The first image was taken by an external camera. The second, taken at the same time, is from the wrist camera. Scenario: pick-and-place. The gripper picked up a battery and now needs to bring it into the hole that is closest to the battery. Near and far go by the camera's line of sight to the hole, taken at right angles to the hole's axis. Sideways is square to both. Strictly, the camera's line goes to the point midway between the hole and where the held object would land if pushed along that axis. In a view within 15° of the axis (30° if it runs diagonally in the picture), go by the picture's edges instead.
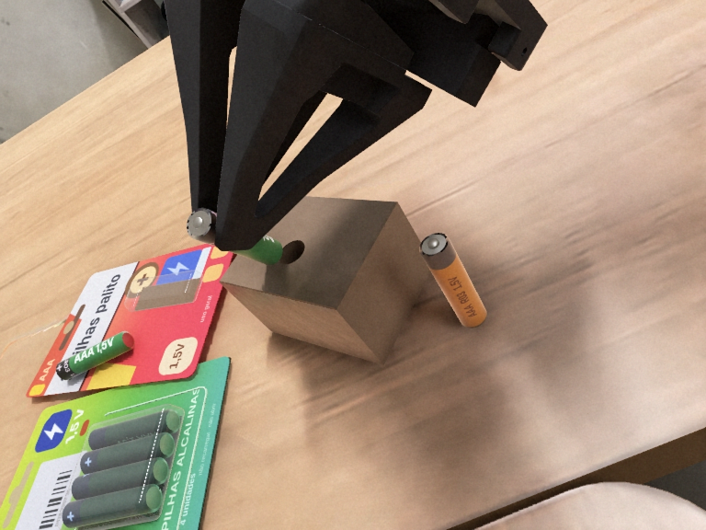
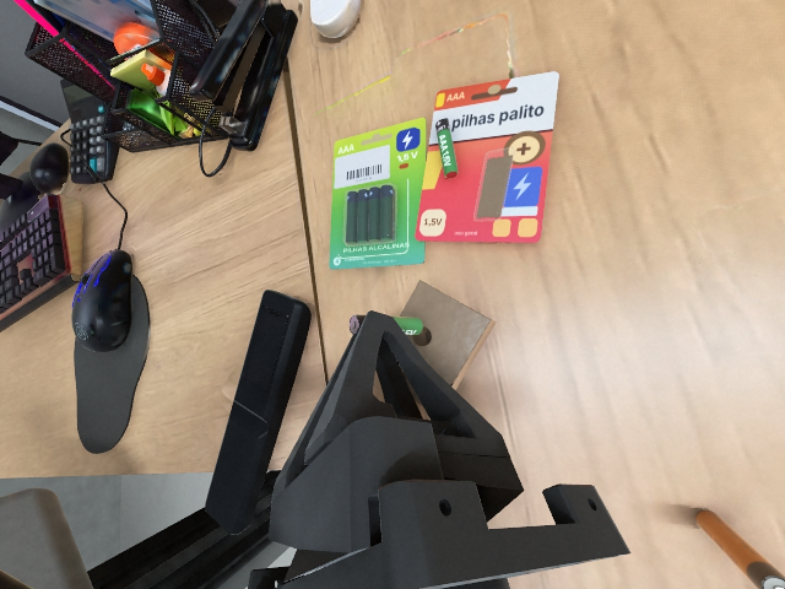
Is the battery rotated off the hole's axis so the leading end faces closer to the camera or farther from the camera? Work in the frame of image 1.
Farther

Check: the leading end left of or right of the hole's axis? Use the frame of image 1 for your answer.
Left

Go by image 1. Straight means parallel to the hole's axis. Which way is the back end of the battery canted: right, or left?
It's canted left.

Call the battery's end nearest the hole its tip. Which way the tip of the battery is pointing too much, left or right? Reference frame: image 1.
It points too much to the right.
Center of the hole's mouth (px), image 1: (291, 252)
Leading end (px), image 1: (271, 252)
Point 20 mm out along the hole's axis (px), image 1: (262, 218)
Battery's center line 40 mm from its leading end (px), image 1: (205, 226)
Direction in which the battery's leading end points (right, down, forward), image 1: [0.38, 0.19, 0.90]
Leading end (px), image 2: (417, 326)
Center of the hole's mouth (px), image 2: (422, 336)
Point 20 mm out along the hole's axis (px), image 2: (410, 336)
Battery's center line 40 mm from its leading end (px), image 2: (359, 324)
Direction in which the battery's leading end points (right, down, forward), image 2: [0.78, 0.09, 0.62]
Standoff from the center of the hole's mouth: 4.7 mm
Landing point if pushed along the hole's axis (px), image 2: (419, 326)
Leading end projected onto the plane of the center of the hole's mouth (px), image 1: (278, 259)

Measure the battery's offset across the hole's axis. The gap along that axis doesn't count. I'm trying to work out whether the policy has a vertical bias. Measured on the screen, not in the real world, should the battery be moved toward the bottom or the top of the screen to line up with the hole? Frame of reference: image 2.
Bottom

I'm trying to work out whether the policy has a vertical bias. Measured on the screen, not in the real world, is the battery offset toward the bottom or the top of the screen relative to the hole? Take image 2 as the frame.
Top
